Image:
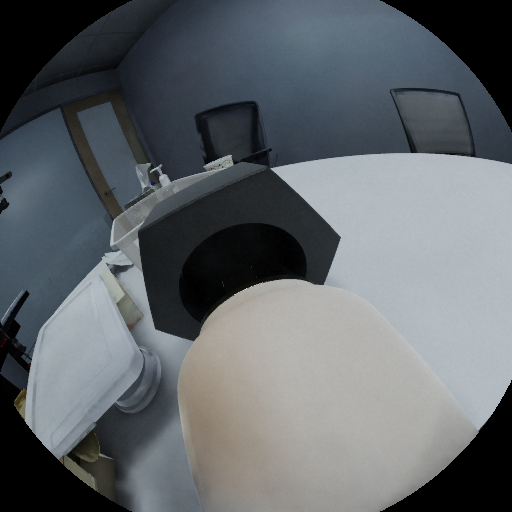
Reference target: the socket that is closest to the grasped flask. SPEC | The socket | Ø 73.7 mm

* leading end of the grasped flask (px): (255, 305)
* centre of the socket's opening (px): (247, 287)
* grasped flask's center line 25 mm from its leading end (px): (270, 339)
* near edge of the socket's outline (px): (223, 229)
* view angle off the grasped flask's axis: 47.5 deg
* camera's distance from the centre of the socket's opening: 10.8 cm
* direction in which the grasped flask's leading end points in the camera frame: [-0.30, -0.48, 0.82]
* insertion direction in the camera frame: [-0.30, -0.48, 0.83]
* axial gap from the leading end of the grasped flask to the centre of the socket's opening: 4.1 mm
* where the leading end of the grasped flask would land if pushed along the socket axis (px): (253, 301)
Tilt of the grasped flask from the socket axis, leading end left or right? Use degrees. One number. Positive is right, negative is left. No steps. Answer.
-0.1
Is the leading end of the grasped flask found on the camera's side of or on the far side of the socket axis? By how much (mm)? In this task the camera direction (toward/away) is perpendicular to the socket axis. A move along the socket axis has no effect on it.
11.8 mm to the far side
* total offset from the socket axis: 11.9 mm
